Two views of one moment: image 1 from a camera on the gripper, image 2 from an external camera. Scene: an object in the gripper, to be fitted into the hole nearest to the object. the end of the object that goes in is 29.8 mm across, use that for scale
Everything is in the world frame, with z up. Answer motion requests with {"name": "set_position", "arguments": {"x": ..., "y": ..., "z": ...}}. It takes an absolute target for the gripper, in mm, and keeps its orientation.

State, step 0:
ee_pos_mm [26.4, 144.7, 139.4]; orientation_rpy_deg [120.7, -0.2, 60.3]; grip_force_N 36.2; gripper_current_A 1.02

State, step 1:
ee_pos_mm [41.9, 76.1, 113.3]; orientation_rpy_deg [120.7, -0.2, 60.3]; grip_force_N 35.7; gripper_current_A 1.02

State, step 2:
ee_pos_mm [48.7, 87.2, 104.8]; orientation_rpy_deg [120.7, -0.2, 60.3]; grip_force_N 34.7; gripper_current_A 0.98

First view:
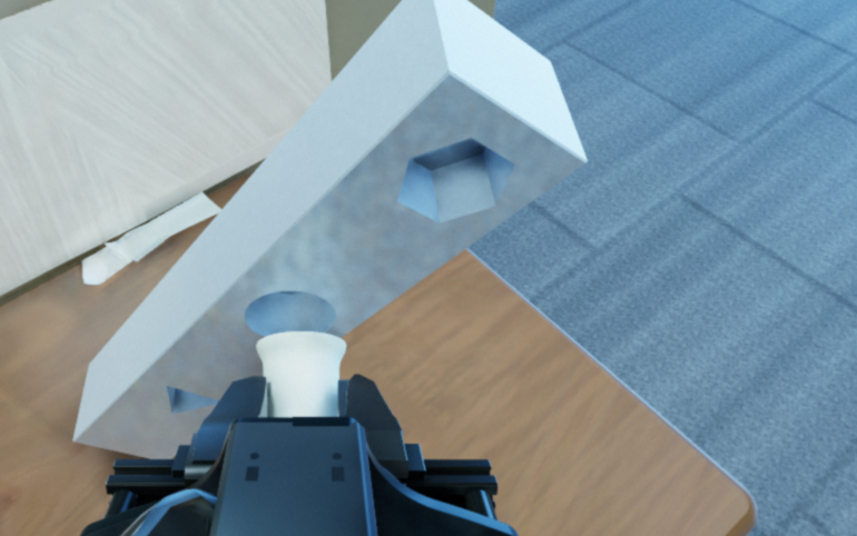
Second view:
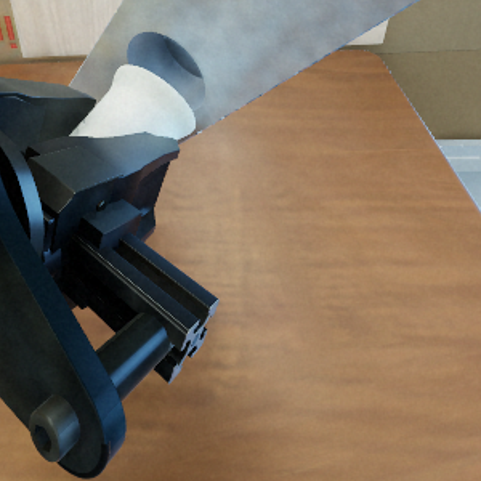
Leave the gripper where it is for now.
{"name": "set_position", "arguments": {"x": 48.7, "y": 87.2, "z": 104.8}}
